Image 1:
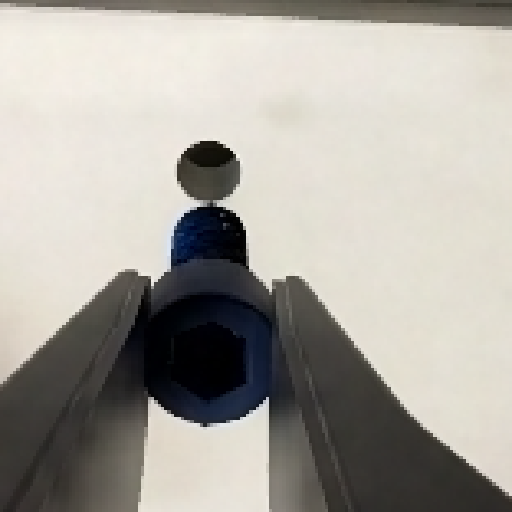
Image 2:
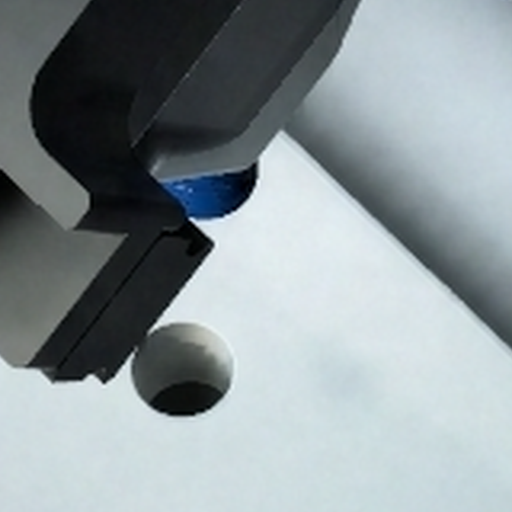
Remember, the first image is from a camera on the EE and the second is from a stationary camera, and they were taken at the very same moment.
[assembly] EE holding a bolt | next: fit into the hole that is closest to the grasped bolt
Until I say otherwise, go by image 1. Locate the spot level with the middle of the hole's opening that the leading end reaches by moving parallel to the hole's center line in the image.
(212, 141)

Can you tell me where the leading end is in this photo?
(209, 237)

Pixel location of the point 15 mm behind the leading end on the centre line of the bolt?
(209, 295)

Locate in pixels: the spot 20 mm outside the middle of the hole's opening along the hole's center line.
(206, 226)

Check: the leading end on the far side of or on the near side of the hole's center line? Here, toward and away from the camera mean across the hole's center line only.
near side

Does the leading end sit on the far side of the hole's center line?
no

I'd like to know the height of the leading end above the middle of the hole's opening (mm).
33.9

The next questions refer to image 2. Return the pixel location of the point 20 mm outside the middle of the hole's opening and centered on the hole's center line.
(172, 276)

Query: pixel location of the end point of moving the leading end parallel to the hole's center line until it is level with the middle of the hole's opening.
(221, 339)

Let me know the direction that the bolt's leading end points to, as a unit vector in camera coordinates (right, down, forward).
[0.02, 0.40, 0.92]

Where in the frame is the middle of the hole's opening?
(182, 368)

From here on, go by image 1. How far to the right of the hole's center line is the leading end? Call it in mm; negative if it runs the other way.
0.3

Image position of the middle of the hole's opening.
(208, 171)

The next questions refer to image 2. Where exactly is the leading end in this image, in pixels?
(206, 174)
